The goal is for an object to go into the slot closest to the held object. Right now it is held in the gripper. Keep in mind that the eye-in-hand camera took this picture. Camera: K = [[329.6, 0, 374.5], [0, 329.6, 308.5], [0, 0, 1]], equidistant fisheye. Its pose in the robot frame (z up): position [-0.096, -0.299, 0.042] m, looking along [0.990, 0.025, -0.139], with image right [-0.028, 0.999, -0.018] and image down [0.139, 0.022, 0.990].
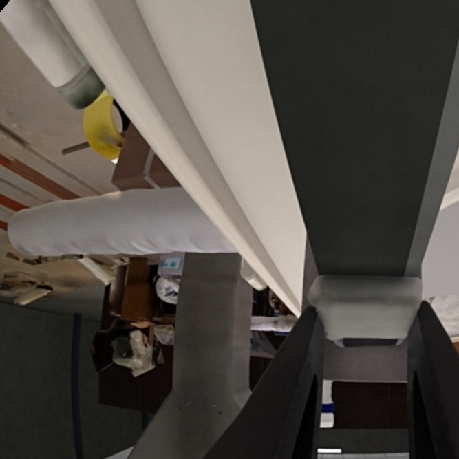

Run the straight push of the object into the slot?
No. Tilt the object's rear end 12° down in the image, pivoting on its leading end. Then slide it straight in.
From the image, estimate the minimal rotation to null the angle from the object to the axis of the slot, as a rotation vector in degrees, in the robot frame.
[0, 12, 1]
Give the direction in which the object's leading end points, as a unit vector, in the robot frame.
[0.98, 0.00, 0.21]
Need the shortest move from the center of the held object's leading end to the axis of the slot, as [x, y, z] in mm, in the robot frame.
[0.0, 0.1, -0.3]
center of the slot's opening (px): [369, 334]
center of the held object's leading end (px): [367, 330]
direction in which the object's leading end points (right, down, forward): [-0.03, 0.34, 0.94]
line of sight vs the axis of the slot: 4°
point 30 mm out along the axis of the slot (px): [367, 327]
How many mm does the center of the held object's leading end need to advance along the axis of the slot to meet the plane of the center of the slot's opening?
Can't tell exactly when looking along the axis: probably 17 to 29 mm. A side view would help.
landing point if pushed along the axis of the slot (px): [368, 335]
